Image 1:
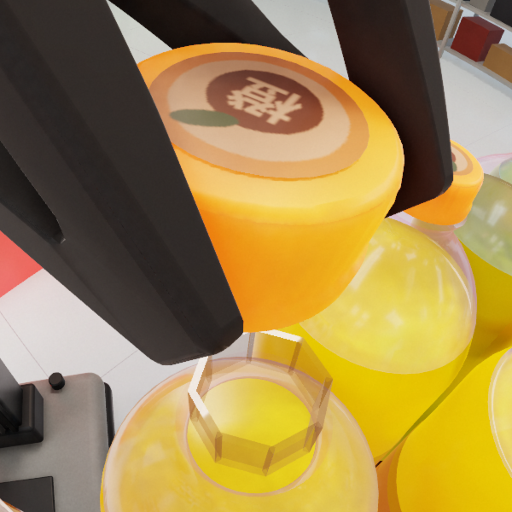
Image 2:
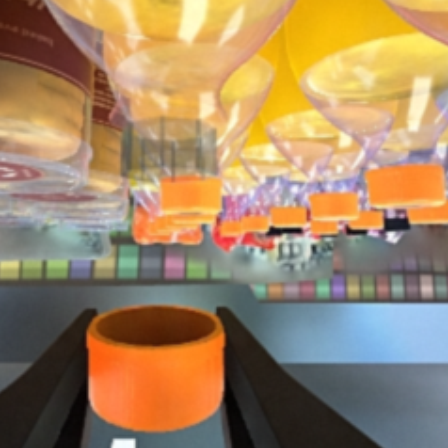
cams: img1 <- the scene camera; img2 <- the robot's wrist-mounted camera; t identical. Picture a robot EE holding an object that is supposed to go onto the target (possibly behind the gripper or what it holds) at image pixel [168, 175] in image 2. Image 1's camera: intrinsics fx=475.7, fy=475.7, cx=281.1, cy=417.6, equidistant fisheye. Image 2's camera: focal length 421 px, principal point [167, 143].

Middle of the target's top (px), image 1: [262, 384]
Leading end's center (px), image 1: [232, 216]
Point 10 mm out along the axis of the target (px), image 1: [268, 355]
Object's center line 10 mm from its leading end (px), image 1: [248, 153]
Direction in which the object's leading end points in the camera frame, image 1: [-0.24, 0.31, 0.92]
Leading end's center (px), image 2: [156, 323]
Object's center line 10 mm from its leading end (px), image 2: [156, 369]
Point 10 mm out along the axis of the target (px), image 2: [167, 213]
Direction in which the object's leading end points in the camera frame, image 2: [0.00, -0.99, 0.11]
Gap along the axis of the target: 35.8 mm
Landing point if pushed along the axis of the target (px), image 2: [158, 170]
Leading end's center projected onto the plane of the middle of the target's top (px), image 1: [223, 367]
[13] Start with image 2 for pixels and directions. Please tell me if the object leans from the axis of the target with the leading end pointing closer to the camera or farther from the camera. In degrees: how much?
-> 8° closer
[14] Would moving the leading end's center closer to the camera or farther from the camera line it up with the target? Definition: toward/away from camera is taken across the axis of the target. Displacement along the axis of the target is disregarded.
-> Farther
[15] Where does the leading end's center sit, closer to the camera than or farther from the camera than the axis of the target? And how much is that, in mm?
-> 7.2 mm closer
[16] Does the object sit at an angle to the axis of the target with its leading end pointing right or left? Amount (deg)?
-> 1° left
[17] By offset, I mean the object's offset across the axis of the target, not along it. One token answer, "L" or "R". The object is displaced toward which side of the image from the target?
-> L
